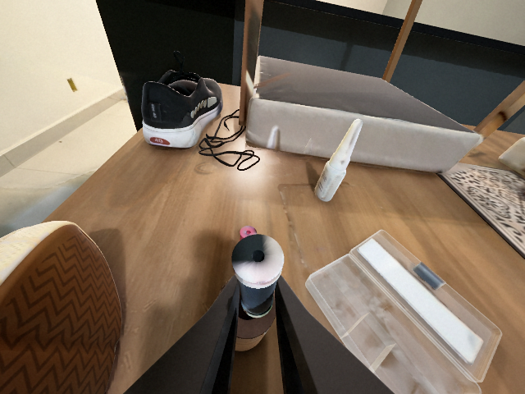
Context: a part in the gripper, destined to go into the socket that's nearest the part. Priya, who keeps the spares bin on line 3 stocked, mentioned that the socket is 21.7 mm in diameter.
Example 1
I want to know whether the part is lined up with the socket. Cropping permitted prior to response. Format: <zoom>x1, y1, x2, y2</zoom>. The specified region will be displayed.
<zoom>200, 230, 350, 380</zoom>
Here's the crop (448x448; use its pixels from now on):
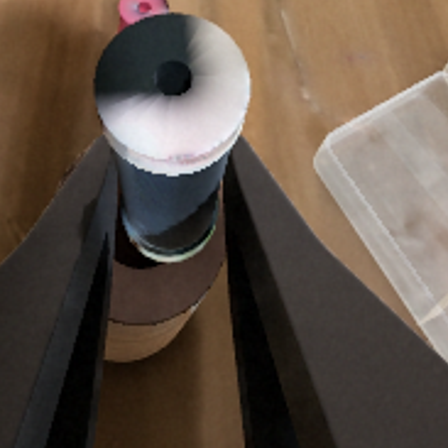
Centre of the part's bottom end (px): [169, 207]
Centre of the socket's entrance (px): [141, 215]
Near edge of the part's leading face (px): [153, 260]
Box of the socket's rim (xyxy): [94, 167, 187, 268]
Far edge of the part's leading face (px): [184, 159]
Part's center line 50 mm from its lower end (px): [171, 114]
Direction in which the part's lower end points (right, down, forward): [-0.03, 0.67, 0.74]
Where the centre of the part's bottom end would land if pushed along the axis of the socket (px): [161, 230]
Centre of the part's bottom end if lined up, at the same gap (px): [148, 190]
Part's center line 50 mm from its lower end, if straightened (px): [212, 94]
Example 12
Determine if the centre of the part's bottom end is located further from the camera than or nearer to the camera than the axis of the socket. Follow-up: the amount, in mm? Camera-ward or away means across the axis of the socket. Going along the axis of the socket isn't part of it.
Nearer, 1.6 mm
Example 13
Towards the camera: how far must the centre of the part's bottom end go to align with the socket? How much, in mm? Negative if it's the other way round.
-1.6
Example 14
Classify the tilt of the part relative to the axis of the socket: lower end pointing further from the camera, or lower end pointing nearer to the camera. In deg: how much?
Further, 6°
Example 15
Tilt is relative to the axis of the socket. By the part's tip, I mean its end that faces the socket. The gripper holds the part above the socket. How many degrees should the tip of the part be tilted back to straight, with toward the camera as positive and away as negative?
+6°
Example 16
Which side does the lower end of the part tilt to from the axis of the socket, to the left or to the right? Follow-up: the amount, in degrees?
Right, 6°
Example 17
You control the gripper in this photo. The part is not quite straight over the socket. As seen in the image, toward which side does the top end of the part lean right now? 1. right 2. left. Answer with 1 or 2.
2
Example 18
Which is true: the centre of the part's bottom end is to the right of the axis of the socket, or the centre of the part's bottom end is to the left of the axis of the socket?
Right
